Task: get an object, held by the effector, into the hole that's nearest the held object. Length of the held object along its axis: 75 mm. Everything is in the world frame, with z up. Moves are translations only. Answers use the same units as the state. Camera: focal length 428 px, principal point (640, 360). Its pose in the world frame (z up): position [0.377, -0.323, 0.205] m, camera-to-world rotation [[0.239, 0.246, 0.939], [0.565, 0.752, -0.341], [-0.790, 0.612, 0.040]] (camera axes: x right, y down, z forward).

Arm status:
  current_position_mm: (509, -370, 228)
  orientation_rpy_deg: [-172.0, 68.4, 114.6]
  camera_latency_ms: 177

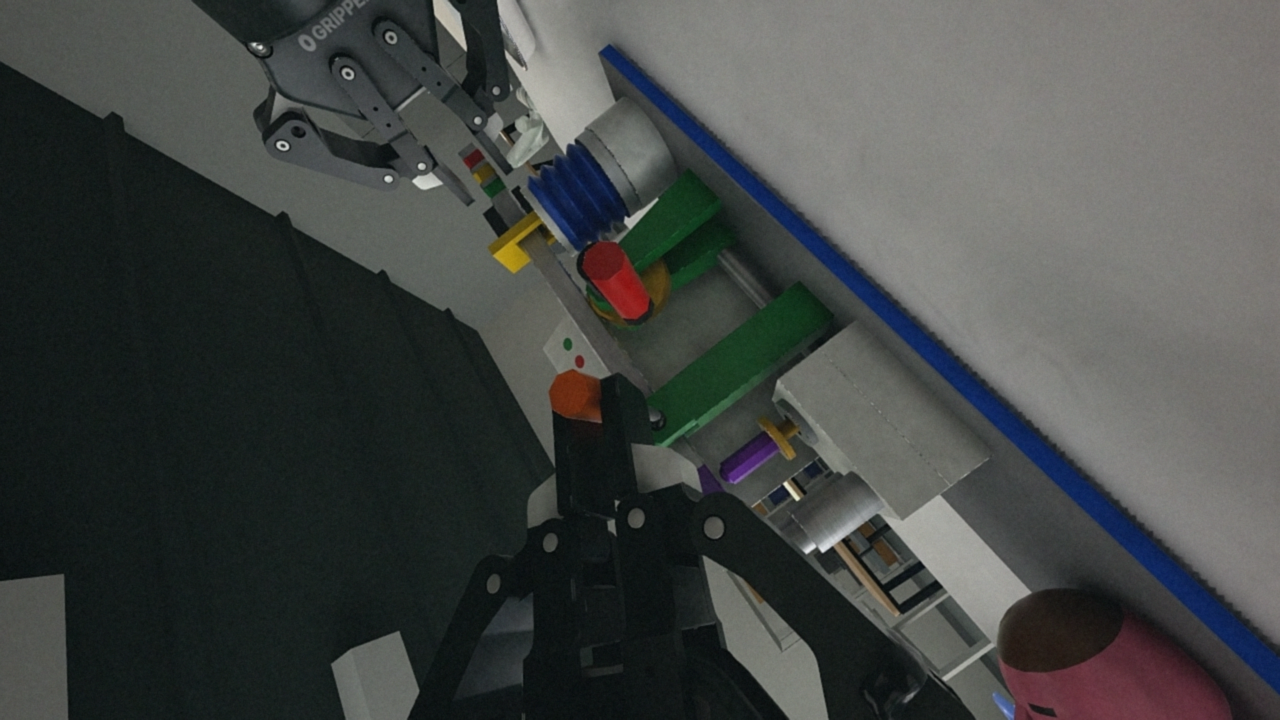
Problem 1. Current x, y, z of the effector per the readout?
(509, -370, 228)

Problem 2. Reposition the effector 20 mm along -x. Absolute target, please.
(489, -370, 228)
